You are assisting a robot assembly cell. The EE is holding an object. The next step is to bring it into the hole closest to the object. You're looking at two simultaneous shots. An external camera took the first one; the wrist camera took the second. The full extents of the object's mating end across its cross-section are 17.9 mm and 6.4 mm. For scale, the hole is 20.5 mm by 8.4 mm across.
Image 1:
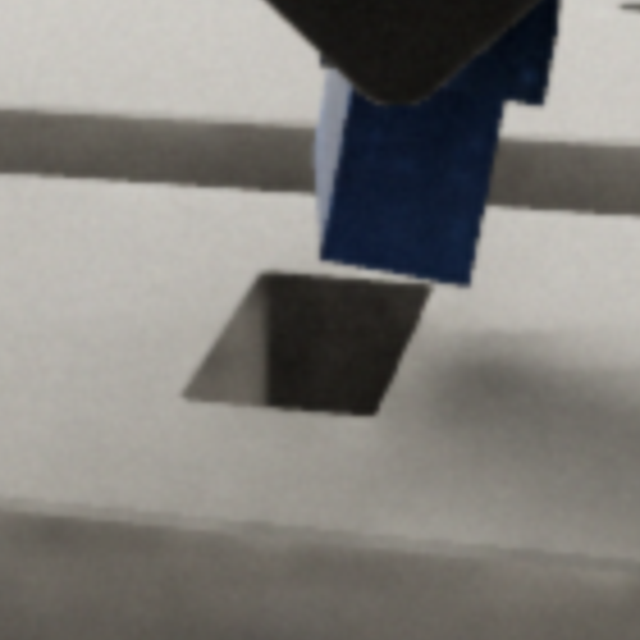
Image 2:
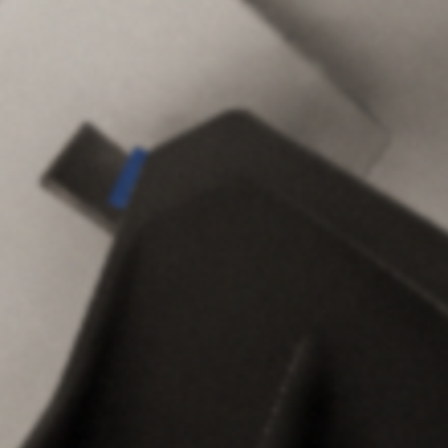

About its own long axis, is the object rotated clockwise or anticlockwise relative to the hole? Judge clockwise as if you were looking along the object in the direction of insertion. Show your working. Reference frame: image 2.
Across its leading end, its midline runs from (174, 231) to (198, 176)
Matched to the hole, that would run from (171, 229) to (202, 178)
So it's rolled about 10° anticlockwise
So: Anticlockwise

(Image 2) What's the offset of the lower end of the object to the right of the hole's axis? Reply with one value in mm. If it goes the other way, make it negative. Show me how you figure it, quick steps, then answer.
Leading end at (186, 203), hole at (129, 200)
Gap along the axis ≈ 6.7 mm
Pushed straight in, it lands at (162, 183)
Its miss has a component of 33.1 px to the right
Scale that way ≈ 8.43 px/mm
Offset = 33.1 / 8.43 = 3.9 mm
So: 3.9

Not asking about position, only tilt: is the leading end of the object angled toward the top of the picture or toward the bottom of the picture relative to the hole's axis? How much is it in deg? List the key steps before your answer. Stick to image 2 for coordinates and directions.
Leading end at (186, 203)
10 mm back along its center line: (238, 225)
If it were straight, that would be at (228, 238)
The difference has a component of 11.2 px toward the top of the picture
At about 9.55 px/mm, that's 11.2 / 9.55 = 1.2 mm
Its rear end leans asin(1.2 / 10) = 7° that way, so its leading end points toward the bottom of the picture
So: Down, 7 degrees

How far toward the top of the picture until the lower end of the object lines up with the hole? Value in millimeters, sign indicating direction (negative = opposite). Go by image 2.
-1.4

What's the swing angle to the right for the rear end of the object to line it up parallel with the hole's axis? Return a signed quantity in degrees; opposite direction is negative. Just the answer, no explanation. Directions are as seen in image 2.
-6

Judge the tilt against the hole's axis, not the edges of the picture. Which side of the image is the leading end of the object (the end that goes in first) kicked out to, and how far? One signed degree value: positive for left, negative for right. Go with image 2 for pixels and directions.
6°
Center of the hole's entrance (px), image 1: (314, 336)
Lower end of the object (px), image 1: (386, 213)
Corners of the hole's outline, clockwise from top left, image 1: (262, 269), (434, 281), (375, 415), (179, 398)
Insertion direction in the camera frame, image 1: [0.02, 0.99, 0.13]
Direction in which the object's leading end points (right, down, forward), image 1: [-0.12, 0.97, 0.19]
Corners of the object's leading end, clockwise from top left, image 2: (133, 145), (259, 205), (237, 259), (108, 202)
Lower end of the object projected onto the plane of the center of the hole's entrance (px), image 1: (386, 356)
